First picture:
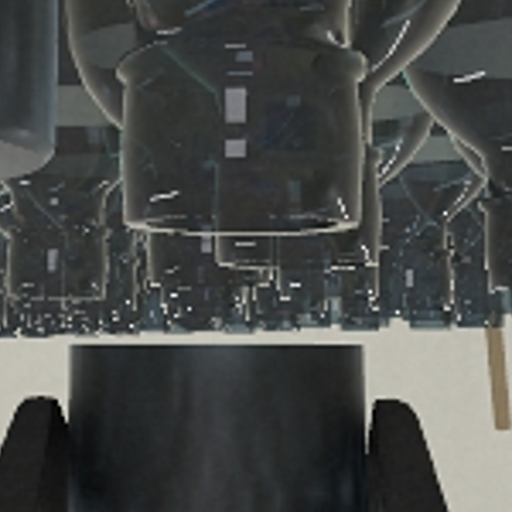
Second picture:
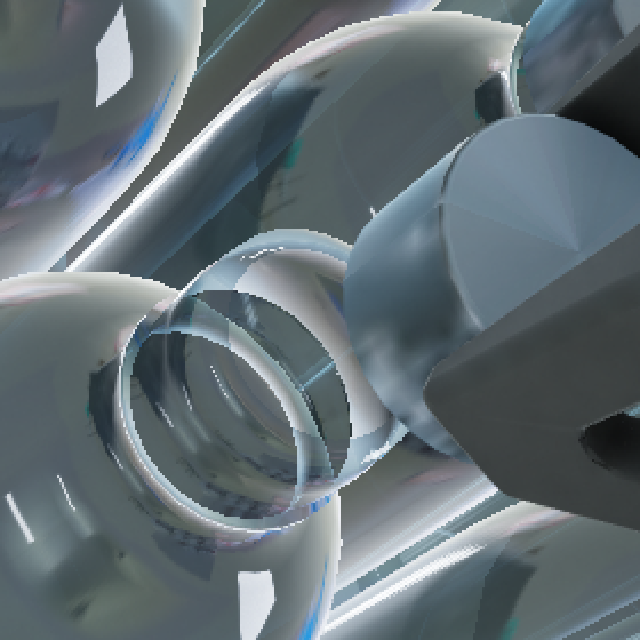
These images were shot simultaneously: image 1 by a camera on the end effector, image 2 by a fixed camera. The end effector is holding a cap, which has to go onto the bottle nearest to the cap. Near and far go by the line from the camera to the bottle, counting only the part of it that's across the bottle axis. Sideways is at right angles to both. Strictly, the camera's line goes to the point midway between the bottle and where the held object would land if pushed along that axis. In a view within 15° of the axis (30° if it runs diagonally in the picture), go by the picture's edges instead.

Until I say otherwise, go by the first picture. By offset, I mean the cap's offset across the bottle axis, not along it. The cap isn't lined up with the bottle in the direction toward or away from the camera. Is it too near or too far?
Too near
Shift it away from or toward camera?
Away
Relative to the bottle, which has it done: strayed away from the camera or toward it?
toward
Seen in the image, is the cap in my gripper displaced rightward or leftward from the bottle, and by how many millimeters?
Leftward, 2.7 mm
